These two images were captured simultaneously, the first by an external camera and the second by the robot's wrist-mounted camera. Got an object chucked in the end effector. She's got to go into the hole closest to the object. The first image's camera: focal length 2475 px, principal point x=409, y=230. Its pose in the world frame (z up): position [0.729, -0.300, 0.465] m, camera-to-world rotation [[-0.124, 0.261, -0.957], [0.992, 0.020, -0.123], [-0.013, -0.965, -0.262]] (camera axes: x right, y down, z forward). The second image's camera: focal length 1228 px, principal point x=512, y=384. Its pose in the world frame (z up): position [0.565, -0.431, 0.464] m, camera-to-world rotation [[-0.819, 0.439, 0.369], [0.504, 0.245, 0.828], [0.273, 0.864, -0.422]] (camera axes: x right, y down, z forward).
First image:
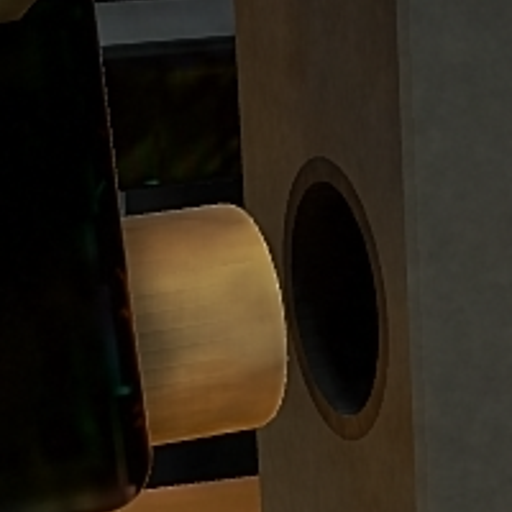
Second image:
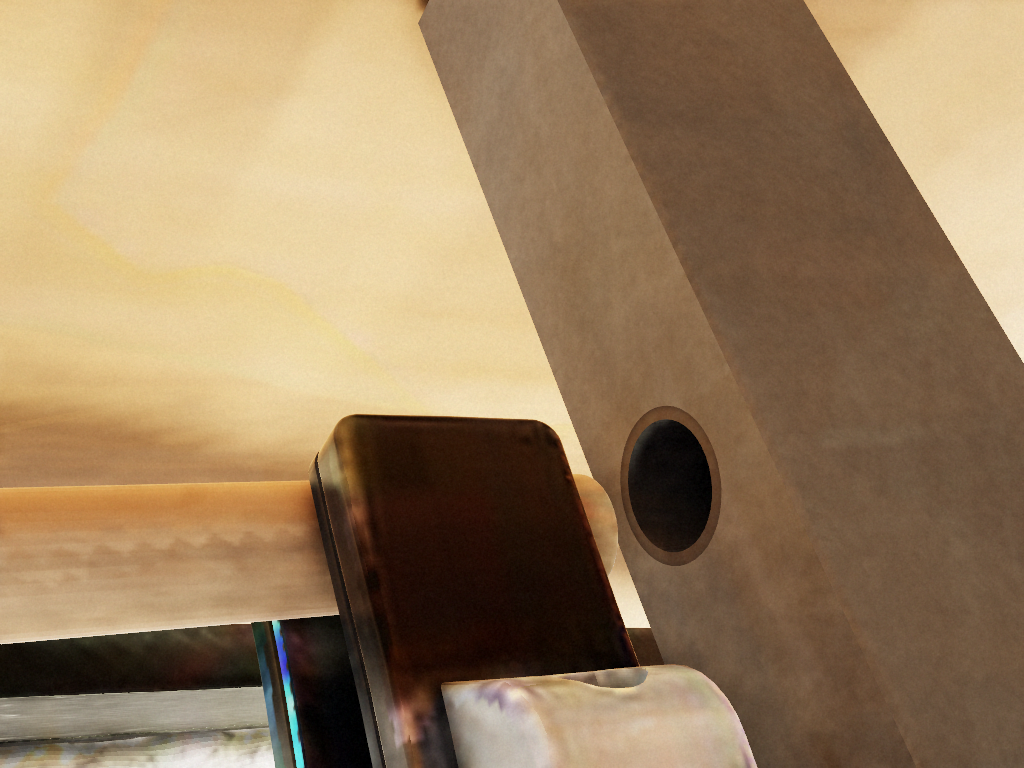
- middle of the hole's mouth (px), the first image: x=333, y=298
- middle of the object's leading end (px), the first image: x=253, y=313
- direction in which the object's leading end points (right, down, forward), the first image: [0.92, -0.14, 0.36]
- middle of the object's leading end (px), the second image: x=586, y=532
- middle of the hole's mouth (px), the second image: x=668, y=485
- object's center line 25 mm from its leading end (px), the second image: x=352, y=545
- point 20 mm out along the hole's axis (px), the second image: x=492, y=498
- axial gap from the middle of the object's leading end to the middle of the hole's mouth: 6.8 mm
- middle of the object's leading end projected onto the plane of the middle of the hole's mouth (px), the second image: x=641, y=527
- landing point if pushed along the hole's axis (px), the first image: x=375, y=296
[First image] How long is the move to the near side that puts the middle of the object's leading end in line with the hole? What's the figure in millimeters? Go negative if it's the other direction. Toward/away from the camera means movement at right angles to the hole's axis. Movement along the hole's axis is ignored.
-6.3
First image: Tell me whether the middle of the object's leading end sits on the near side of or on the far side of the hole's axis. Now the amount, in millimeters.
6.3 mm to the near side
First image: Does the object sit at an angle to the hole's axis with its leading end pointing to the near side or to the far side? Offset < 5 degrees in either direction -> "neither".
neither
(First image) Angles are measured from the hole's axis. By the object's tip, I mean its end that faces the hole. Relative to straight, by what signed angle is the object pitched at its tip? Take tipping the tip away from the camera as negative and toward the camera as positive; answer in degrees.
+2°
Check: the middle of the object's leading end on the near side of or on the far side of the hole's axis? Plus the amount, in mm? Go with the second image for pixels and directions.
4.9 mm to the far side
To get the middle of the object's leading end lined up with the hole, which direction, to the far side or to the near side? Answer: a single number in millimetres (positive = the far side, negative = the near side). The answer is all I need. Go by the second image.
-4.9
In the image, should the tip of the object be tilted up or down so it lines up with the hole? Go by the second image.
up
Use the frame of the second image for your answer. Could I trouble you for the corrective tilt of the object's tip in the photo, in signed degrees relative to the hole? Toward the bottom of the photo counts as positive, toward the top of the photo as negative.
-2°
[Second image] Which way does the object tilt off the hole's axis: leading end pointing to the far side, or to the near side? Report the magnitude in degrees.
0 degrees
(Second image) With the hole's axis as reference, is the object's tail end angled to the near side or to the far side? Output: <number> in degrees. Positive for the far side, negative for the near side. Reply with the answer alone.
0
